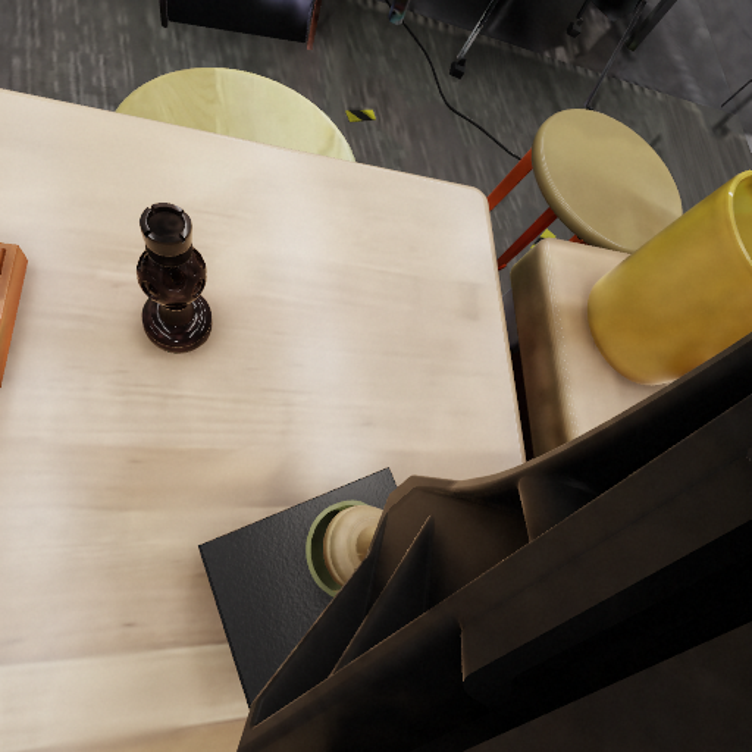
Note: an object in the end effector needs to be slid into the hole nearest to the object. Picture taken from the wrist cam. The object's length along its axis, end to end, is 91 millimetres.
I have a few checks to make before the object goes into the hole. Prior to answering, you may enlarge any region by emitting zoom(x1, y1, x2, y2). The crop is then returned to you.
zoom(300, 450, 470, 620)
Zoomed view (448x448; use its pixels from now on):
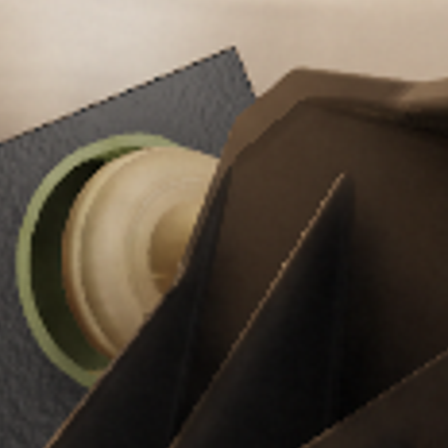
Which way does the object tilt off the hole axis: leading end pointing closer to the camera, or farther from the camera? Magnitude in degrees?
9° closer
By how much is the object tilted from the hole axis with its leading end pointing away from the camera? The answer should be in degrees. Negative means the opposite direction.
-9
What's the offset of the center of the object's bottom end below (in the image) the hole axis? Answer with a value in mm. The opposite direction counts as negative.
-0.3
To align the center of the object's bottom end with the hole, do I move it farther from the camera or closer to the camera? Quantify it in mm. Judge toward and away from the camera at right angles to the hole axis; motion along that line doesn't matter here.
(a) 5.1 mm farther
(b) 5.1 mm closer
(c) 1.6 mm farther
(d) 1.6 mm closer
d
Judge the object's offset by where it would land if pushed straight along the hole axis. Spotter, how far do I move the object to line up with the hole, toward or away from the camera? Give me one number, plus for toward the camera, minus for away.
+1.6 mm
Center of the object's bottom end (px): (156, 259)
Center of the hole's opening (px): (137, 262)
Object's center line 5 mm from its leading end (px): (171, 258)
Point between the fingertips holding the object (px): (353, 150)
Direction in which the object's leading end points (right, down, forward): [-0.46, 0.32, 0.83]
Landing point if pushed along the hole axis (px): (148, 259)
